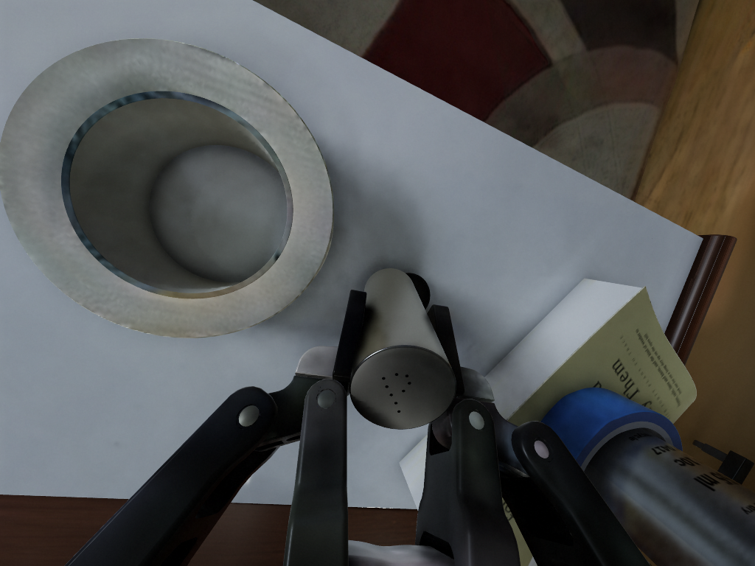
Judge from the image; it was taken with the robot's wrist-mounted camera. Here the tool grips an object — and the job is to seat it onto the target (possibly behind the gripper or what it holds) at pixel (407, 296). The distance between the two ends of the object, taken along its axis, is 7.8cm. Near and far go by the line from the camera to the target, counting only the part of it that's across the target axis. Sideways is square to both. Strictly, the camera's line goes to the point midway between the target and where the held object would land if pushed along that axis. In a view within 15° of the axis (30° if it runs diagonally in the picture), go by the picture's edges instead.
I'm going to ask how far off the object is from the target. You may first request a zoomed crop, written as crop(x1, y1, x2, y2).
crop(310, 170, 600, 460)
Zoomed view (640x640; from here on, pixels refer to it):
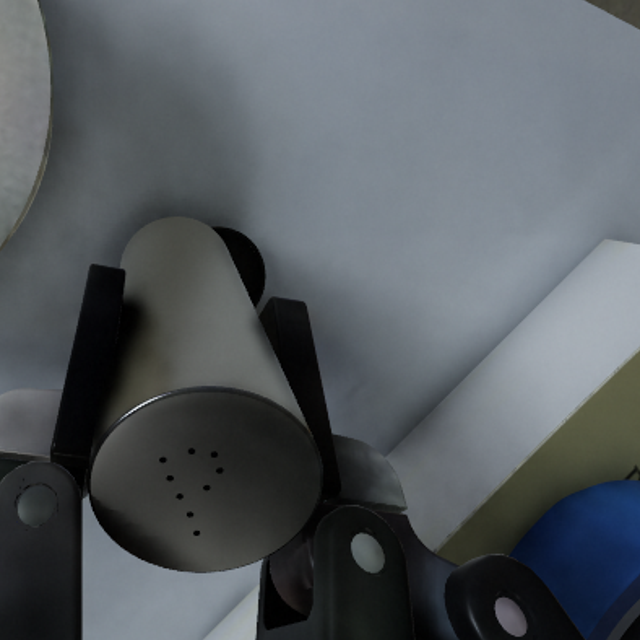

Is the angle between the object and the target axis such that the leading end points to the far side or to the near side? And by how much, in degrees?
3° to the far side

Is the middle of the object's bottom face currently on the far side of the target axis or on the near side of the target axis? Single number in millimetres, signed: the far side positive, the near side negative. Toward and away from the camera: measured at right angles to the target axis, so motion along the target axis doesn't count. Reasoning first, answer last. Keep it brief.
Leading end at [175, 270], target at [216, 279]
Gap along the axis ≈ 8.4 mm
Pushed straight on, it lands at [168, 265]
Its miss has a component of 48.0 px to the near side
Scale that way ≈ 3.11 px/mm
Offset = 48.0 / 3.11 = 15.4 mm
Final answer: -15.4

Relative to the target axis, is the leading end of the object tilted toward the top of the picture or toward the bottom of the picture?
Up

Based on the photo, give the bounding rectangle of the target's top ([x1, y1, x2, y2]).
[164, 226, 265, 331]

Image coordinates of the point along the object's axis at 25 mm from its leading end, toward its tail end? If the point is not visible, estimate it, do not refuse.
[181, 310]

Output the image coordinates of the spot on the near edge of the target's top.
[172, 252]

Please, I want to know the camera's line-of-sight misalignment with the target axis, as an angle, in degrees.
22
